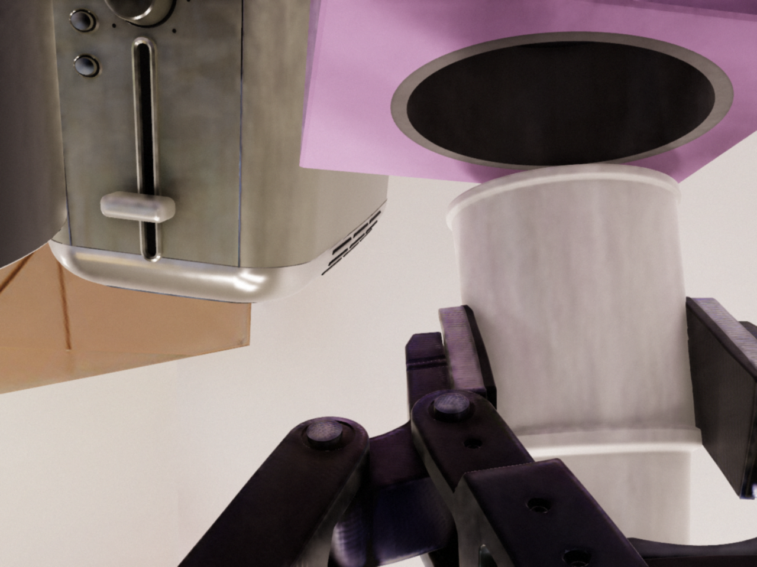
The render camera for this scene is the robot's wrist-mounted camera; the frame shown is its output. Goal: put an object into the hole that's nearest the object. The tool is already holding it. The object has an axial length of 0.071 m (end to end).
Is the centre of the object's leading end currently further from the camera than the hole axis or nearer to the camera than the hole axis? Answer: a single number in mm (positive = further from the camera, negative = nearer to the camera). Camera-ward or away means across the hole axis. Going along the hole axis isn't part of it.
25.1
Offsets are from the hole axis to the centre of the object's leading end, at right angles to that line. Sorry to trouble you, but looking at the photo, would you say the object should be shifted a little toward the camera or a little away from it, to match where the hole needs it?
toward
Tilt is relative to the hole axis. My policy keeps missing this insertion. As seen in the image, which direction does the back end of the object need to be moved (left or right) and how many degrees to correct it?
Left, 5.0 degrees
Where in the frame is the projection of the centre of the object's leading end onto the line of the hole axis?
(555, 159)
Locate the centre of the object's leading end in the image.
(560, 204)
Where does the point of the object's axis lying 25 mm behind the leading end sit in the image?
(572, 326)
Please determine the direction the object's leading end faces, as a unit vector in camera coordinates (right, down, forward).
[-0.04, -0.97, 0.24]
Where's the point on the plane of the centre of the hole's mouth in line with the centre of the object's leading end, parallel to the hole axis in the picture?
(560, 165)
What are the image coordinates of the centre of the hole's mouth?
(555, 113)
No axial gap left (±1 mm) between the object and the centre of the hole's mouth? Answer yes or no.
no
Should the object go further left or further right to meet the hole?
left
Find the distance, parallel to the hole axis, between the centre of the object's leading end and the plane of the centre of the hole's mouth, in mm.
8.5 mm
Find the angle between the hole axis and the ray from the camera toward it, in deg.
65.8°
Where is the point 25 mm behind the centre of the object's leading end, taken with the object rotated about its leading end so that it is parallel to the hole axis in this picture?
(561, 327)
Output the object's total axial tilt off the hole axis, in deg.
5.0°
